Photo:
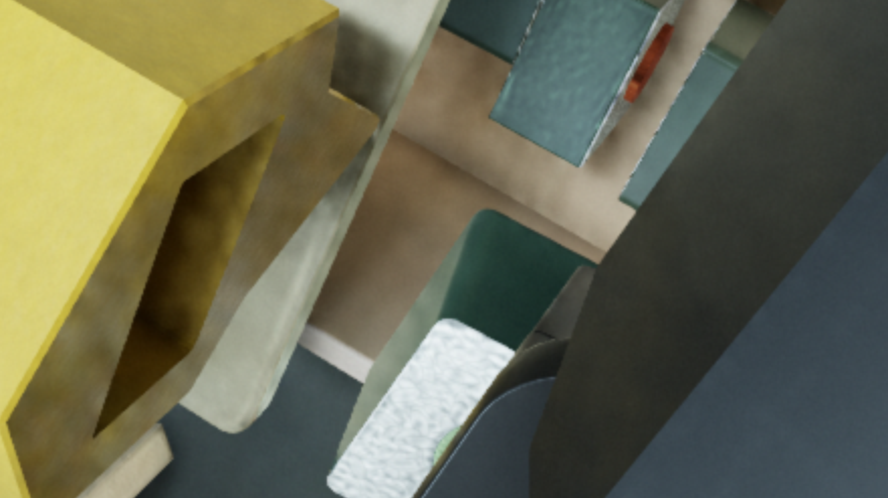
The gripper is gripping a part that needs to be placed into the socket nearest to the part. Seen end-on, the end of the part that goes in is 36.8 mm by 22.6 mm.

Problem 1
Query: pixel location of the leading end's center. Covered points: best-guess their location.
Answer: [398, 345]
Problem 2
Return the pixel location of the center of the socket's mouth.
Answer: [189, 275]
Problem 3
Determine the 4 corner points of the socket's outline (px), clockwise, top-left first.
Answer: [181, 182], [288, 109], [194, 348], [89, 442]
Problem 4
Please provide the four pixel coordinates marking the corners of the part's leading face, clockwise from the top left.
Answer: [478, 198], [438, 313], [321, 486], [366, 371]
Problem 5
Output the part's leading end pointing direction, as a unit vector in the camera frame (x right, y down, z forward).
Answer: [-0.89, -0.46, -0.07]
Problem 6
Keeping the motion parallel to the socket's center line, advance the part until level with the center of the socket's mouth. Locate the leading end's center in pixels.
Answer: [223, 240]
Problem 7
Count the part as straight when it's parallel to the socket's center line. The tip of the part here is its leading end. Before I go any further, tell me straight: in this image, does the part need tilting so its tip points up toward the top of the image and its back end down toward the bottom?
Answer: Yes
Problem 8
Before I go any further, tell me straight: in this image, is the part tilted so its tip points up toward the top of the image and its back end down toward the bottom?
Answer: No
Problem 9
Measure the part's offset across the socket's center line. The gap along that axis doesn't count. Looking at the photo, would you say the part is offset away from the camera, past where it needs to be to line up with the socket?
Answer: Yes
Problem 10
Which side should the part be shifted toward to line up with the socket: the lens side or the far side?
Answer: the lens side
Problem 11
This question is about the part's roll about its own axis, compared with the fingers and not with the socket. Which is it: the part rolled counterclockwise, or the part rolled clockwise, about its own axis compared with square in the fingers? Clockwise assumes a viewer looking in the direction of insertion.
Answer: Counterclockwise
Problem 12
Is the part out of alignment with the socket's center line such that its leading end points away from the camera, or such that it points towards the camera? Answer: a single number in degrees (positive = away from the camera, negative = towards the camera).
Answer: -13
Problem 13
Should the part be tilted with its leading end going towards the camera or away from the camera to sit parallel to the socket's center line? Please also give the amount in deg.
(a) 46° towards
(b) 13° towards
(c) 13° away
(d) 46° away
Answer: c
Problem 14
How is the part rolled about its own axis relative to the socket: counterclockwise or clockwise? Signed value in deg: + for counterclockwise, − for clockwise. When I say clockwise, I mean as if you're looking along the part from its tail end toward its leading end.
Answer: 9
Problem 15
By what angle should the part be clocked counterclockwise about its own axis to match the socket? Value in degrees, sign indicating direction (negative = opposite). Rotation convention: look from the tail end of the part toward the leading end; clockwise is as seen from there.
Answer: -9
